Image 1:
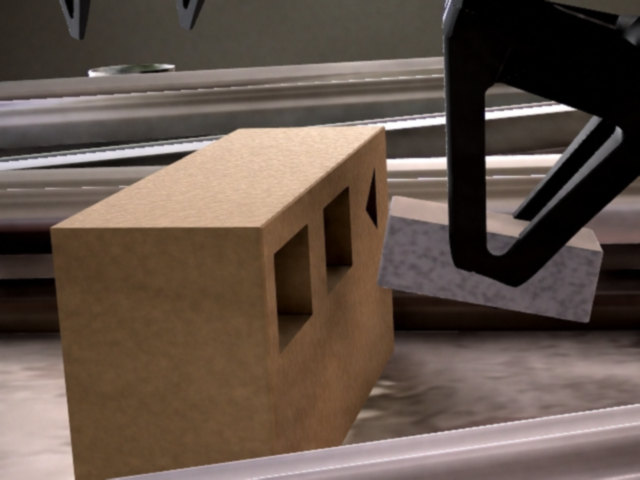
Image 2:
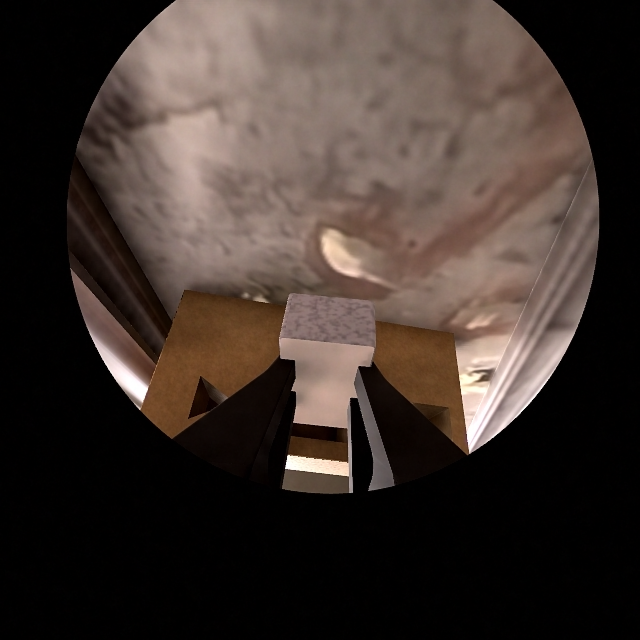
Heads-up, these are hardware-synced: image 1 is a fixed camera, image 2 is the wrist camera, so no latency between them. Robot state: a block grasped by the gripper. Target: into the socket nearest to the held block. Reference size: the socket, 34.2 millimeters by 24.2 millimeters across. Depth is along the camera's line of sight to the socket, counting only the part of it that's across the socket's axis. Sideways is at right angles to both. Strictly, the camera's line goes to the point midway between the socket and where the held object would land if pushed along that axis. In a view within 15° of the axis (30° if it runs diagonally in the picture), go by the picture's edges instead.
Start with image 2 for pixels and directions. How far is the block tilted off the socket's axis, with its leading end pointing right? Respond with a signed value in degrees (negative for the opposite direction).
12
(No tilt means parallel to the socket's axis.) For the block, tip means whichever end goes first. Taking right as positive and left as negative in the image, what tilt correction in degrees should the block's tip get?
-12°
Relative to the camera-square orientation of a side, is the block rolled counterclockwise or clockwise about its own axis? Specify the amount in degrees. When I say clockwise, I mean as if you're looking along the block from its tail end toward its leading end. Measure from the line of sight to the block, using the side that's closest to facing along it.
0°
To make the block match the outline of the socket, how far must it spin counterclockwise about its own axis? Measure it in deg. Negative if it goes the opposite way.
1
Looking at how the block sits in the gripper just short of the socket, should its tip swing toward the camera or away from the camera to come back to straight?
Its tip should swing 8° away from the camera.
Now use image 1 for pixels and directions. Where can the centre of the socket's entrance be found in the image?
x=338, y=238
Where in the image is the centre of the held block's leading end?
x=384, y=239
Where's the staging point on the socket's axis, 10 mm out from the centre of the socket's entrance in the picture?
x=373, y=238
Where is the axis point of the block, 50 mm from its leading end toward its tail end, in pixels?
x=562, y=269
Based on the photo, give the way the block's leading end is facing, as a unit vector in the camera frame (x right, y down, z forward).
[-0.98, -0.17, 0.06]
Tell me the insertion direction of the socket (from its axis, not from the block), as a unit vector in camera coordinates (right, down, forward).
[-0.97, 0.00, 0.23]
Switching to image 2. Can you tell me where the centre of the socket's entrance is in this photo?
x=316, y=413
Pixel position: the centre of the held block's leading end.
x=320, y=405
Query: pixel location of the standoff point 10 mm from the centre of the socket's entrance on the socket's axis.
x=319, y=407
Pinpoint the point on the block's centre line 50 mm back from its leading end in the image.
x=328, y=333
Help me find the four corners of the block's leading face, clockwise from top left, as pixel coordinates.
x=291, y=382, x=354, y=389, x=353, y=429, x=284, y=422
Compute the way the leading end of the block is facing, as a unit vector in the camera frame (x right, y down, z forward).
[-0.05, 0.68, 0.73]
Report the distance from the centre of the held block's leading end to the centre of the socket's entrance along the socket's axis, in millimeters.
13.2 mm
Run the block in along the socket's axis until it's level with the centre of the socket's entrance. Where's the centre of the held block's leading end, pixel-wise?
x=316, y=412
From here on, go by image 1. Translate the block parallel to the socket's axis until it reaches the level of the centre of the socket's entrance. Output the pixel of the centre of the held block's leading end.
x=338, y=239
